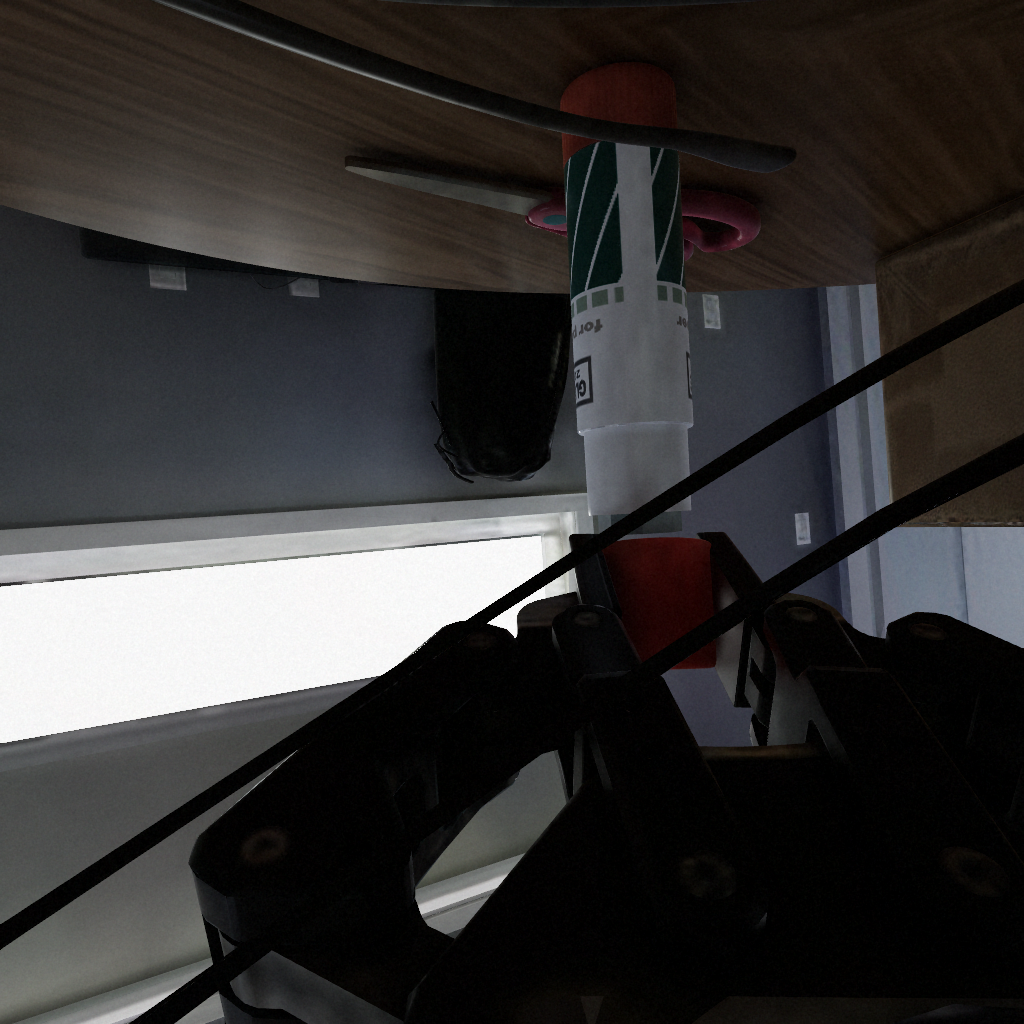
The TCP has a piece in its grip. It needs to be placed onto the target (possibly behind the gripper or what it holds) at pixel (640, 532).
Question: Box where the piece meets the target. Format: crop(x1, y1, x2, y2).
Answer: crop(590, 500, 770, 680)
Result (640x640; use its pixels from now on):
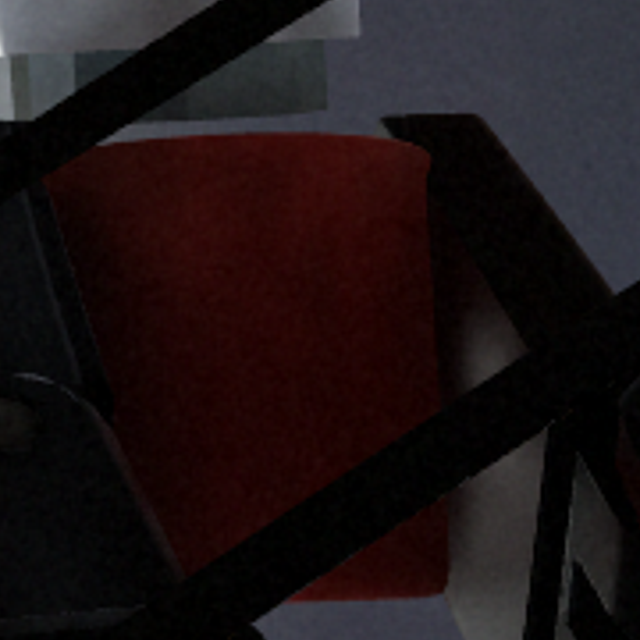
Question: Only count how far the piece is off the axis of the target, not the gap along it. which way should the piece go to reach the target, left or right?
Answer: left
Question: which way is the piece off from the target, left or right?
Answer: right
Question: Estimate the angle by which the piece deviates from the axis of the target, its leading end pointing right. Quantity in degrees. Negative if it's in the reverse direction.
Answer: 0
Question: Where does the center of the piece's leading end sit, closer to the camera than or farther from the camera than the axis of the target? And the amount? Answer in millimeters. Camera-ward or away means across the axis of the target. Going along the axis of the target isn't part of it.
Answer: Hard to tell from this view: somewhere between 23.0 mm closer and 6.0 mm farther. I'd look again from closer, or from another side.
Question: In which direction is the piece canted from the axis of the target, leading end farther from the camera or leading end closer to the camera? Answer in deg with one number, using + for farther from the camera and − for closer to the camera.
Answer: 11
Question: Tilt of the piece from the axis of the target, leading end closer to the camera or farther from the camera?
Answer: farther
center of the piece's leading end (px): [213, 166]
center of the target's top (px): [178, 117]
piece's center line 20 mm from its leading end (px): [232, 490]
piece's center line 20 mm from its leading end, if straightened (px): [230, 486]
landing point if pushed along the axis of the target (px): [210, 118]
